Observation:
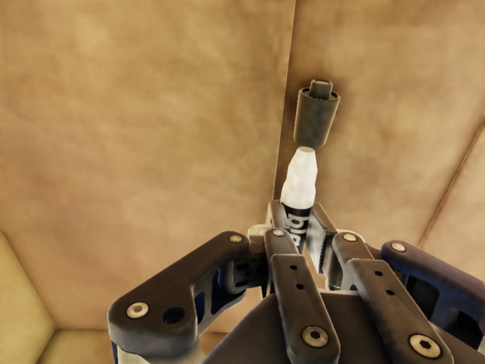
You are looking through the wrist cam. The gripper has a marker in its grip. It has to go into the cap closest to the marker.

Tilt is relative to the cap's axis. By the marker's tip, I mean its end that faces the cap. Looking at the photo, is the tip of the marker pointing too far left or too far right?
It's pointing too far left.
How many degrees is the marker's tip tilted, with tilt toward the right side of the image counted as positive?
-2°
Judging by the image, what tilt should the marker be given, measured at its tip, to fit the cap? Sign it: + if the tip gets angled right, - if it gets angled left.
2°
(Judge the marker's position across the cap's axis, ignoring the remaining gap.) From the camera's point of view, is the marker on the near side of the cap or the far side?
The near side.
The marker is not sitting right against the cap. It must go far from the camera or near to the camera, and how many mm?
Far from the camera, by 2 mm.
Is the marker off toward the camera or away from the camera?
toward the camera
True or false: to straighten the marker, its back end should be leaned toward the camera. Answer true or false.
false
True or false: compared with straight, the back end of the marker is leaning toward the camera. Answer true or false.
true
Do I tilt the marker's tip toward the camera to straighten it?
Yes.
